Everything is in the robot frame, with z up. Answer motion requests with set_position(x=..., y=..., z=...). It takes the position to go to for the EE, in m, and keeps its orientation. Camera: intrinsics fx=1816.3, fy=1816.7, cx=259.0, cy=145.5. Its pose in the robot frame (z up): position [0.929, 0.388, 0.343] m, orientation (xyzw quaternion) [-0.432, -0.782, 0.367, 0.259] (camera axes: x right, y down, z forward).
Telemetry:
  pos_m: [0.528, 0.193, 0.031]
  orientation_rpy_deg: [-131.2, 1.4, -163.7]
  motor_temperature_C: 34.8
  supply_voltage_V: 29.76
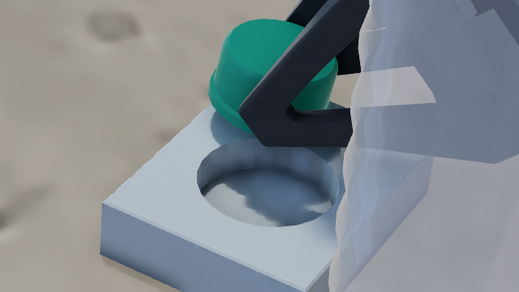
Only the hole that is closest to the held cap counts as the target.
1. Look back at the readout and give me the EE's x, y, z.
[0.528, 0.193, 0.031]
